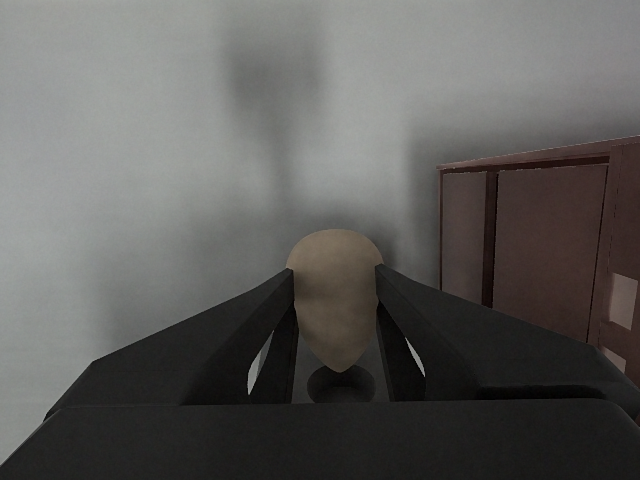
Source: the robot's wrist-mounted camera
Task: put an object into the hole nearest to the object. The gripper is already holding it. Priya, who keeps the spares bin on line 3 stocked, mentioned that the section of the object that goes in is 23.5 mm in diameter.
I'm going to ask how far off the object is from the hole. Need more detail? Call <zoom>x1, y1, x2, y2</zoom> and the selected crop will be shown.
<zoom>160, 160, 470, 470</zoom>
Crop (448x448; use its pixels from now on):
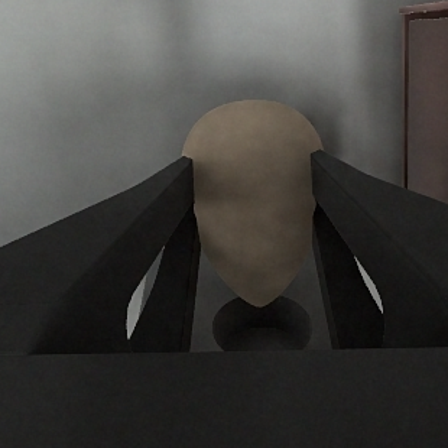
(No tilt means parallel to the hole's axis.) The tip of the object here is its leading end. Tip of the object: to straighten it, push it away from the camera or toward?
Away
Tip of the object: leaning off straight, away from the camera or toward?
Toward
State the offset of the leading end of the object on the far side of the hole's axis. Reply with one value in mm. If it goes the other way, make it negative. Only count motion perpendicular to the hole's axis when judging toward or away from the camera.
6
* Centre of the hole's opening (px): [261, 324]
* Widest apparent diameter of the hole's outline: 100 px
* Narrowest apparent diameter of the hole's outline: 70 px
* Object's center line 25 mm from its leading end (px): [255, 216]
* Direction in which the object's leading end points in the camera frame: [0.05, 1.00, 0.02]
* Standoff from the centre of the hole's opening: 1 mm
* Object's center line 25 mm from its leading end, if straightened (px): [256, 222]
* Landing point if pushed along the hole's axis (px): [260, 310]
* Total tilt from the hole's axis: 11°
